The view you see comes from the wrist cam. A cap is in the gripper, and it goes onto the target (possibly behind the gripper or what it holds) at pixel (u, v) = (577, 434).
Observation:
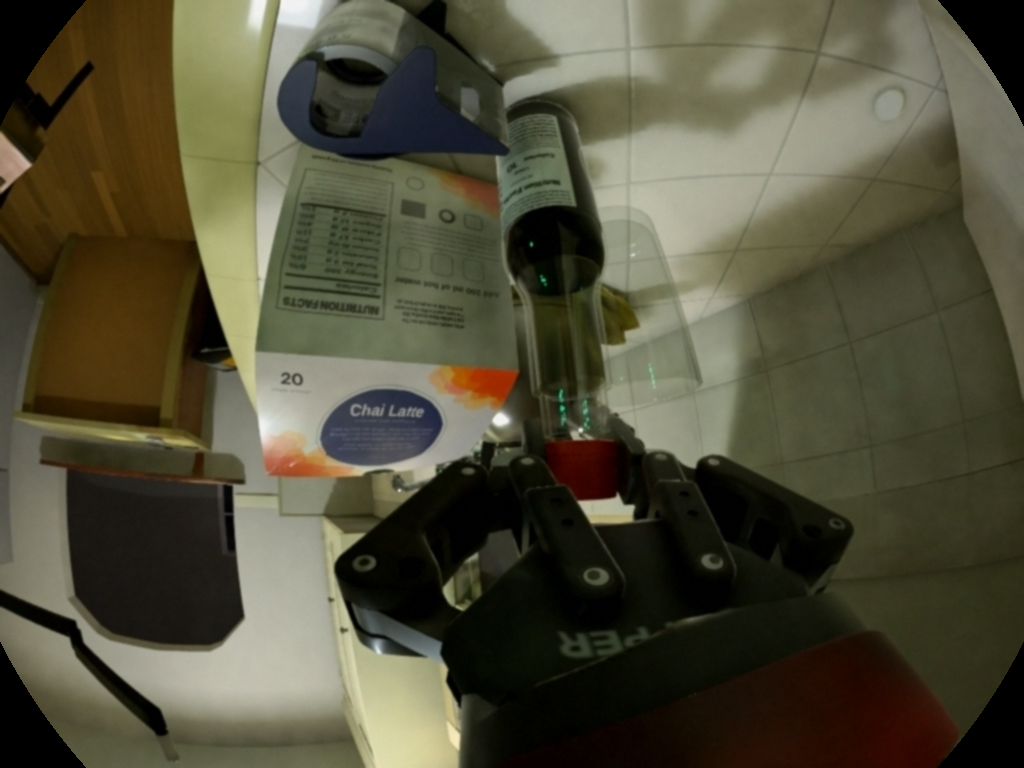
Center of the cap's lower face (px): (577, 443)
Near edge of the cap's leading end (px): (576, 439)
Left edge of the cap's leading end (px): (538, 444)
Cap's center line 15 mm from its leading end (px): (578, 480)
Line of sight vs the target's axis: 84°
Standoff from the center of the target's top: 2.6 mm
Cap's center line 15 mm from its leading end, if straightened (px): (580, 480)
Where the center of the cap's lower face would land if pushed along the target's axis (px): (576, 437)
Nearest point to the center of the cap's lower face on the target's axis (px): (577, 441)
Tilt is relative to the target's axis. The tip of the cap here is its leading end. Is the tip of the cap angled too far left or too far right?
Too far right
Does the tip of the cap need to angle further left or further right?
Further left
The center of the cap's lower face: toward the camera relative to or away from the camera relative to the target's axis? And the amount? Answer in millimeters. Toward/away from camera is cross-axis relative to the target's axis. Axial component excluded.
Can't tell exactly from this view: somewhere between 7.0 mm away and 22.0 mm away. A closer look or another angle would help.
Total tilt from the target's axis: 4°
